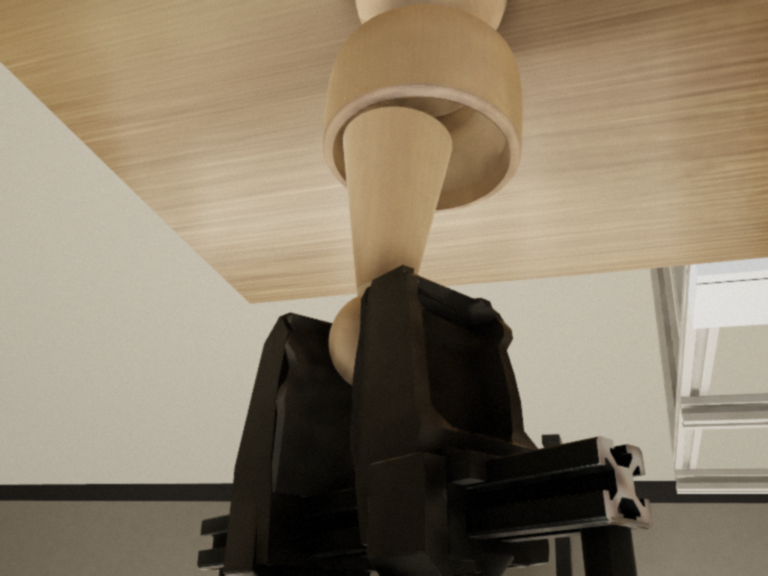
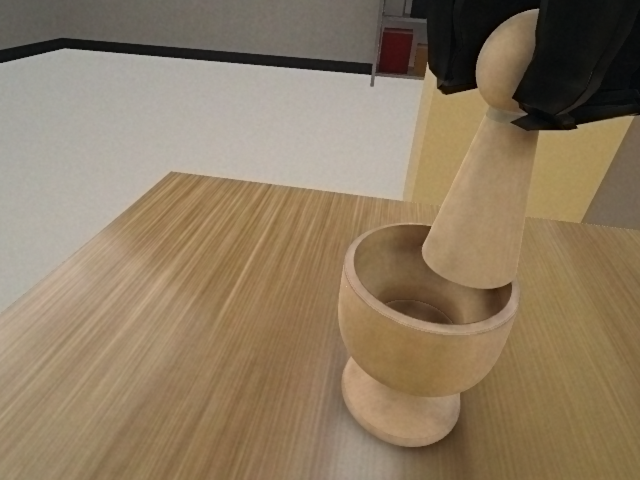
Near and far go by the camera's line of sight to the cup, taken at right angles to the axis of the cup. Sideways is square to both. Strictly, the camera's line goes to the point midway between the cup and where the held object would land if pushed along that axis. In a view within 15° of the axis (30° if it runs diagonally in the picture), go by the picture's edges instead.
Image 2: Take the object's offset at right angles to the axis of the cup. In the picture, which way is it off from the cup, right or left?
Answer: right

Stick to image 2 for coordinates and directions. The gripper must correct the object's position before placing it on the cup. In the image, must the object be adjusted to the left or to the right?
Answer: To the left

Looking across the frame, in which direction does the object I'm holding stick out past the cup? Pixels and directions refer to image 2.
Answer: To the right.

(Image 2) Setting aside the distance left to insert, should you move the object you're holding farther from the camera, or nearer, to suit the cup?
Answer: Nearer

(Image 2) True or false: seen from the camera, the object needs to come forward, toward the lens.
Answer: True

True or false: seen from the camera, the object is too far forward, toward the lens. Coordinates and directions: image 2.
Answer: False
